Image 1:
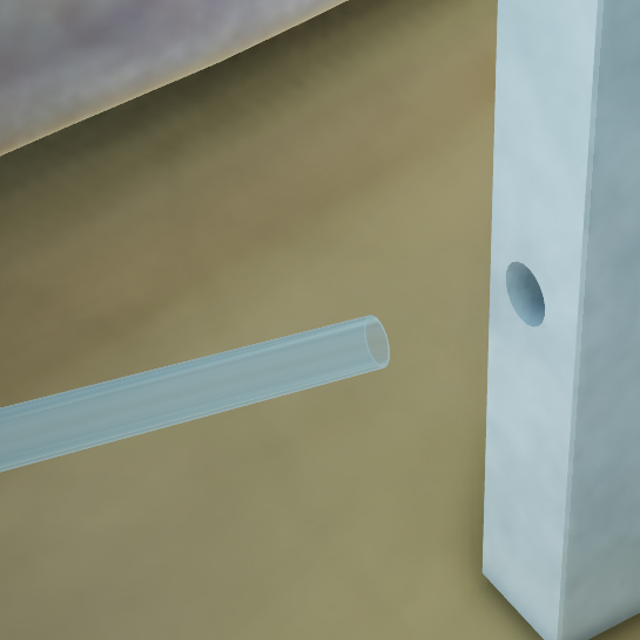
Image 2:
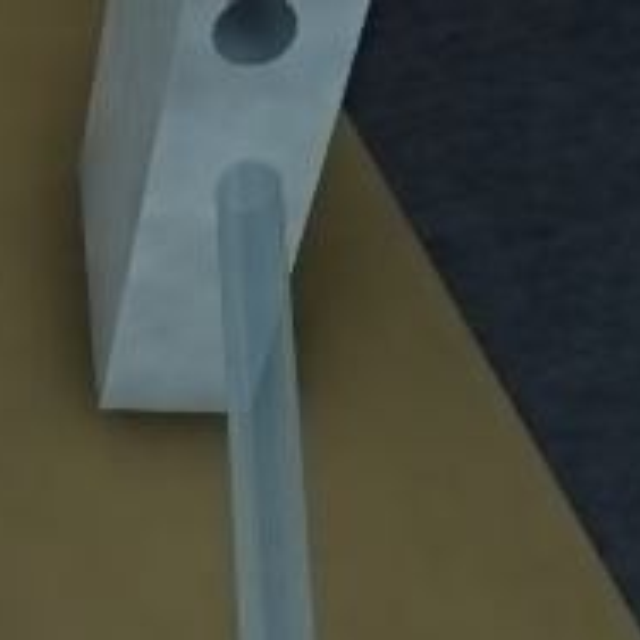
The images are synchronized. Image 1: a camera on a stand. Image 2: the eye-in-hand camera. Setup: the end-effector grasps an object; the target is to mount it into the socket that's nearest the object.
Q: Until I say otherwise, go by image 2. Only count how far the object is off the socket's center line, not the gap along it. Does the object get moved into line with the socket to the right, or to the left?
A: right

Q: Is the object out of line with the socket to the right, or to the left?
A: left

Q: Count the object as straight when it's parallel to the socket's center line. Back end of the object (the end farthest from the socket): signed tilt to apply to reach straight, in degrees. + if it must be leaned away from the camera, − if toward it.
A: 5°

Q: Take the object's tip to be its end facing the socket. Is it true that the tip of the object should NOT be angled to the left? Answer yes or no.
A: no

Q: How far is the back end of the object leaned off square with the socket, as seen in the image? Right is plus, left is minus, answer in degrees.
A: -2°

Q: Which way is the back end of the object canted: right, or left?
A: It's canted left.
